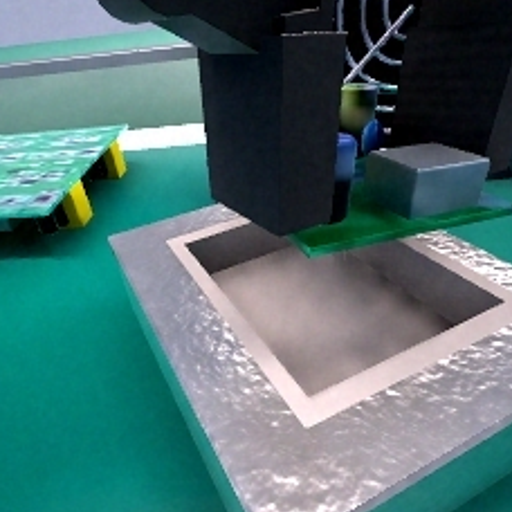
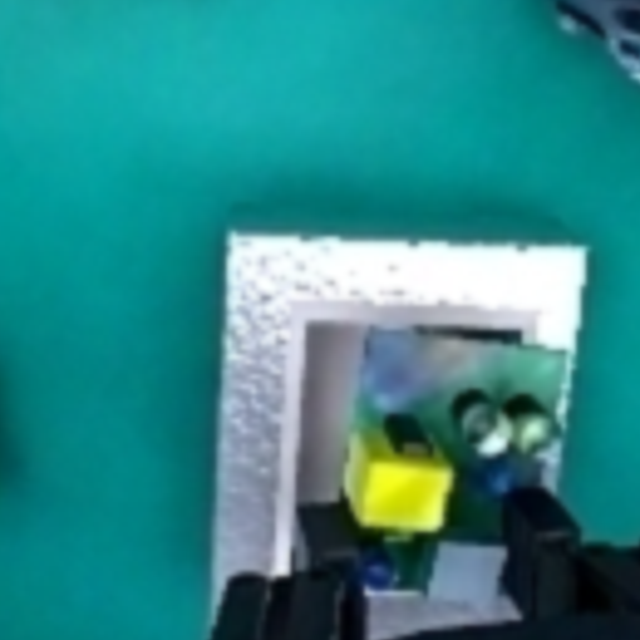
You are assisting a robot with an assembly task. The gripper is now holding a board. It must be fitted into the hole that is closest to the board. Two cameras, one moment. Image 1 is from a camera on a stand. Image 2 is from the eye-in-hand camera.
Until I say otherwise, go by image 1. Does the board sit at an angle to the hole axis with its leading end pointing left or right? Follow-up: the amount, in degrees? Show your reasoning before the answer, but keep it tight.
Leading end at (333, 185)
10 mm back along its center line: (339, 127)
If it were straight, that would be at (336, 128)
The difference has a component of 2.7 px right
At about 5.96 px/mm, that's 2.7 / 5.96 = 0.5 mm
Its back end leans asin(0.5 / 10) = 3° that way, so its leading end points left
Final answer: left, 3°
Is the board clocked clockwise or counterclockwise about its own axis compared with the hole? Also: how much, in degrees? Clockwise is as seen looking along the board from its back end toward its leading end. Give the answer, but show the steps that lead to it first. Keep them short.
Across its leading end, its midline runs from (243, 200) to (412, 172)
Matched to the hole, that would run from (248, 203) to (405, 170)
So it's rolled about 6° clockwise
Final answer: clockwise, 6°
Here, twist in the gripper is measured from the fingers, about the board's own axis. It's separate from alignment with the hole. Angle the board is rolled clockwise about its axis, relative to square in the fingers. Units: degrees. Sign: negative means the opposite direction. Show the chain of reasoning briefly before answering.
Across its leading end, its midline runs from (243, 200) to (412, 172)
Square in the fingers, that would run from (251, 205) to (400, 168)
So it's rolled about 10° clockwise
Final answer: 10
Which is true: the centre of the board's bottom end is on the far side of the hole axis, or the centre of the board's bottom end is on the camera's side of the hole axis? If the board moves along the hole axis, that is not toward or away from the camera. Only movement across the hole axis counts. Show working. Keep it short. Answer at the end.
Image 1: leading end at (333, 185), hole at (319, 268)
Image 2: leading end at (444, 469), hole at (403, 456)
Let g be the gap along the axis, d the offset away from image 1's camera, and s the offset to the right in image 1
s ≈ 1.8 mm
In image 1 it looks 15.5 mm out along the axis: 0.83 g + 0.56 d - 0.01 s = 15.5
In image 2 it looks 6.3 mm across the axis (right is positive): 0.83 d + 0.56 s = 6.3
Solving: g = 14.4 mm, d = 6.4 mm
Final answer: far side
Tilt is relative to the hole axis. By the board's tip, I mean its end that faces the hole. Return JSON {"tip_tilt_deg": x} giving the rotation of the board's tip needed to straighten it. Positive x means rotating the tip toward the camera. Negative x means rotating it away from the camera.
{"tip_tilt_deg": -5}
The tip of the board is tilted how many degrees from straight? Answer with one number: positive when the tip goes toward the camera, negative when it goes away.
+5°
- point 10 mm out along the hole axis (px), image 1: (321, 222)
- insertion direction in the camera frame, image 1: [0.09, 0.75, 0.65]
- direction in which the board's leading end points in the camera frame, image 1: [0.03, 0.80, 0.60]
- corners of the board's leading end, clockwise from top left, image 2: (368, 326), (568, 349), (511, 595), (320, 582)
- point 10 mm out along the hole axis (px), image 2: (409, 478)
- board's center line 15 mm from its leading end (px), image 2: (465, 502)
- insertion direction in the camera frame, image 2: [0.01, -0.20, 0.98]
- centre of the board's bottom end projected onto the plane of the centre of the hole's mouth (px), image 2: (433, 437)
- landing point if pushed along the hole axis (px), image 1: (329, 251)
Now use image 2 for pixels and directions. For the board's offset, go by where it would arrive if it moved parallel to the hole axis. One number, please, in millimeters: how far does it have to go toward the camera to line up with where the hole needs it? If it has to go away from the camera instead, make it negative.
-1.9 mm
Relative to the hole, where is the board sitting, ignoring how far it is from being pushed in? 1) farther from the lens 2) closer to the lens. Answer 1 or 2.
2
